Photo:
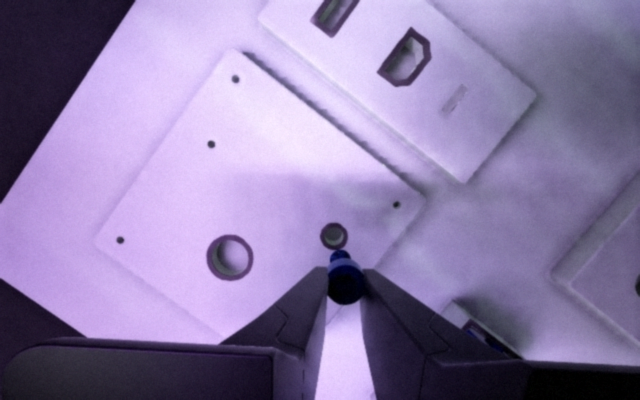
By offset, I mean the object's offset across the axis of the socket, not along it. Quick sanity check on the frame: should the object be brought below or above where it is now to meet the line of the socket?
Above
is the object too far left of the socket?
no
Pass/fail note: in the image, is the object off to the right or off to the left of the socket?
Off to the right
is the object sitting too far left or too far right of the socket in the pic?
too far right
